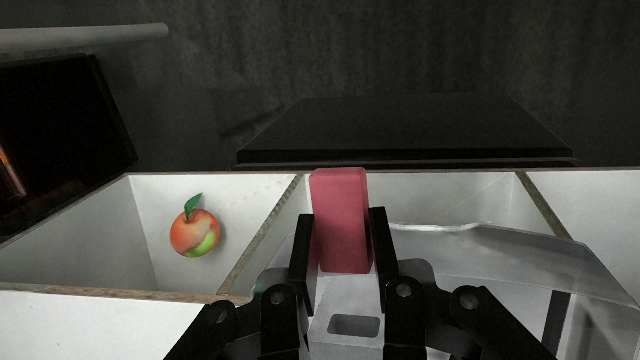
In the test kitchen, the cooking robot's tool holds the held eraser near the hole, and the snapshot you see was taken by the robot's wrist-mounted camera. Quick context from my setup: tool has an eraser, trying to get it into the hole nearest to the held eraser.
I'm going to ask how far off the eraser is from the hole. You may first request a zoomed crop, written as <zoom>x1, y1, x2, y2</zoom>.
<zoom>200, 80, 480, 360</zoom>
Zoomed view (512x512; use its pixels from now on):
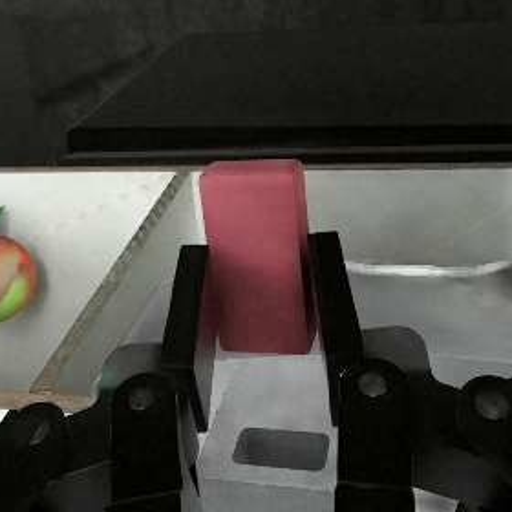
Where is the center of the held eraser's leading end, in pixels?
(269, 343)
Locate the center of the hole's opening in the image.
(281, 448)
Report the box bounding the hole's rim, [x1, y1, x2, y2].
[229, 426, 331, 472]
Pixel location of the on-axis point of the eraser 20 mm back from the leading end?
(260, 265)
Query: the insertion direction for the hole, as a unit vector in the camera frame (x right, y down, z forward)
[0.11, 0.93, 0.36]
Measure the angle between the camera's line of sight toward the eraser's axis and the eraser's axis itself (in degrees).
60.9
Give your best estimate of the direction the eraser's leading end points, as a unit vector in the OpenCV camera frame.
[0.12, 0.95, 0.29]
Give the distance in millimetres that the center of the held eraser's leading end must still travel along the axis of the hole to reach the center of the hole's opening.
36.5 mm
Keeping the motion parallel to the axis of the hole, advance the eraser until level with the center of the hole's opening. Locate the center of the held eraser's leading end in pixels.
(282, 466)
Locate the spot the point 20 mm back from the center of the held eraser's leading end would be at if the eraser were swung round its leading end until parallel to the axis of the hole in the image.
(261, 268)
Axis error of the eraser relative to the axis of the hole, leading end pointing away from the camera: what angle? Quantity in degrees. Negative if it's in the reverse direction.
-4.1
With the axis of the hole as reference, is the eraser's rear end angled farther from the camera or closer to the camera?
Farther
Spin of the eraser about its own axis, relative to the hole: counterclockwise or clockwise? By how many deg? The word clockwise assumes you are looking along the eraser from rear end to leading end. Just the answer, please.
1.2° clockwise
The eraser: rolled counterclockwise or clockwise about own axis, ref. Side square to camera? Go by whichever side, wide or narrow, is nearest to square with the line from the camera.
Clockwise
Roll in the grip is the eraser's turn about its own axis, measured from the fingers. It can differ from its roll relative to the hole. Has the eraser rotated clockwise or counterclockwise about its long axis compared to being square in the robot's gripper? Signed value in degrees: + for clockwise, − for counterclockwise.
12.1
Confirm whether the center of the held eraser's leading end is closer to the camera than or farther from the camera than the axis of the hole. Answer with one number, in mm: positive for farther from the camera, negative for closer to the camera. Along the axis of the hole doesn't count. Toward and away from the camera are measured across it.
-6.6
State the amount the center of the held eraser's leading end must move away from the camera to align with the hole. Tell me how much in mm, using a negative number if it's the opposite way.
6.6
